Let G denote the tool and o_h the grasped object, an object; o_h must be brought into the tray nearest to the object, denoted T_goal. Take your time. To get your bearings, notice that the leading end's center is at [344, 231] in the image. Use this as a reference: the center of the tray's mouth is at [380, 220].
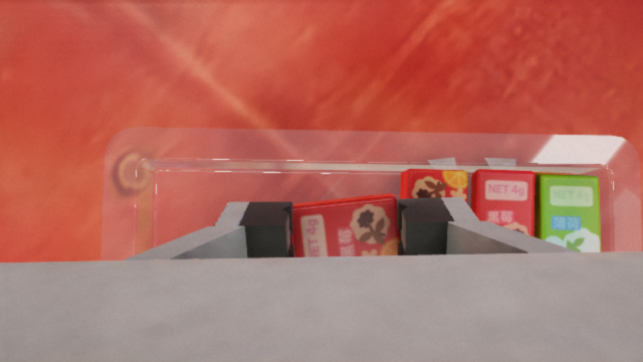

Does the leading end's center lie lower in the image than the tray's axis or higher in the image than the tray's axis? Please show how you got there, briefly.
Leading end at [344, 231], tray at [380, 220]
Gap along the axis ≈ 5.8 mm
Pushed straight in, it lands at [342, 230]
Its miss has a component of 10.6 px down in the image
Scale that way ≈ 3.97 px/mm
Offset = 10.6 / 3.97 = 2.7 mm
Final answer: Lower
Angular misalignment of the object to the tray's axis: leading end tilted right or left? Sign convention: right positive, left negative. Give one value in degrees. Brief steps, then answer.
Leading end at [344, 231]
10 mm back along its center line: [345, 242]
If it were straight, that would be at [349, 233]
The difference has a component of 4.2 px left
At about 4.5 px/mm, that's 4.2 / 4.5 = 0.9 mm
Its rear end leans asin(0.9 / 10) = 5° that way, so its leading end points right
Final answer: 5
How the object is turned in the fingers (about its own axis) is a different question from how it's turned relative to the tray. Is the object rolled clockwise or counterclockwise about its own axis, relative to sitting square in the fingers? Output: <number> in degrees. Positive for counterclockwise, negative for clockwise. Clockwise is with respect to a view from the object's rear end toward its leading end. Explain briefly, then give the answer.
Across its leading end, its midline runs from [292, 237] to [397, 226]
Square in the fingers, that would run from [292, 232] to [398, 230]
So it's rolled about 5° counterclockwise
Final answer: 5
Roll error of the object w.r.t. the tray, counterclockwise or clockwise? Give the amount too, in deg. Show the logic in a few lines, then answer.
Across its leading end, its midline runs from [292, 237] to [397, 226]
Matched to the tray, that would run from [292, 230] to [398, 232]
So it's rolled about 8° counterclockwise
Final answer: 8 deg counterclockwise
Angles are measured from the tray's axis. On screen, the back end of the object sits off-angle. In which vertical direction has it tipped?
Down
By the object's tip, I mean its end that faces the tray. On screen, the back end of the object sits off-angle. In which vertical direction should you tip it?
Up
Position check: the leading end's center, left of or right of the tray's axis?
Left
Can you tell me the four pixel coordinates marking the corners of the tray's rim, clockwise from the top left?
[138, 159], [610, 167], [613, 277], [134, 276]
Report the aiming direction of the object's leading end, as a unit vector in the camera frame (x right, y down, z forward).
[0.03, -0.13, 0.99]
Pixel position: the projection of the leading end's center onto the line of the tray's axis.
[385, 220]
